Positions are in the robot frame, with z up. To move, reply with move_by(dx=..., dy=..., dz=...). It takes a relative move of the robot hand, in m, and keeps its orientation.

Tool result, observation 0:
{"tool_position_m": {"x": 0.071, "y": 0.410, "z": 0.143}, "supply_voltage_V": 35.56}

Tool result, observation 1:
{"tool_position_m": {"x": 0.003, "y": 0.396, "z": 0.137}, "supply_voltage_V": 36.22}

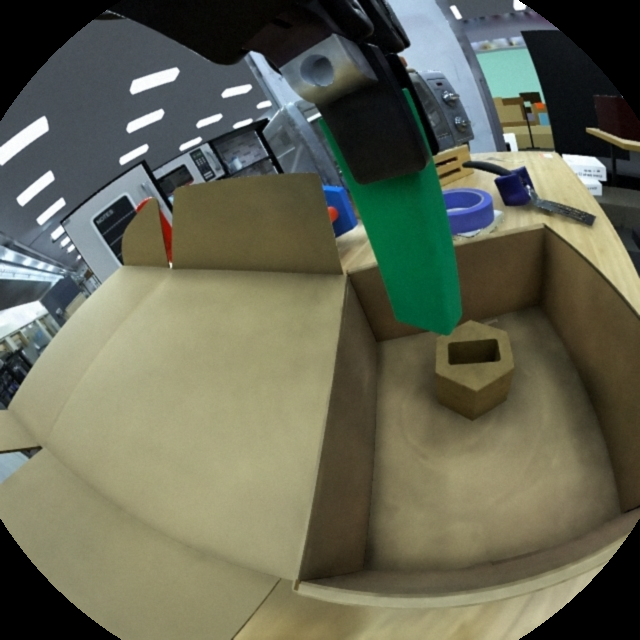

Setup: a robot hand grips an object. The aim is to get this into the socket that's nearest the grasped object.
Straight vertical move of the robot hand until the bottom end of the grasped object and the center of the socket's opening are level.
move_by(dx=0.000, dy=0.000, dz=-0.033)
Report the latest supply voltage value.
36.22 V
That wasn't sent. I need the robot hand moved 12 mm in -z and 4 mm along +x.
move_by(dx=0.004, dy=0.000, dz=-0.012)
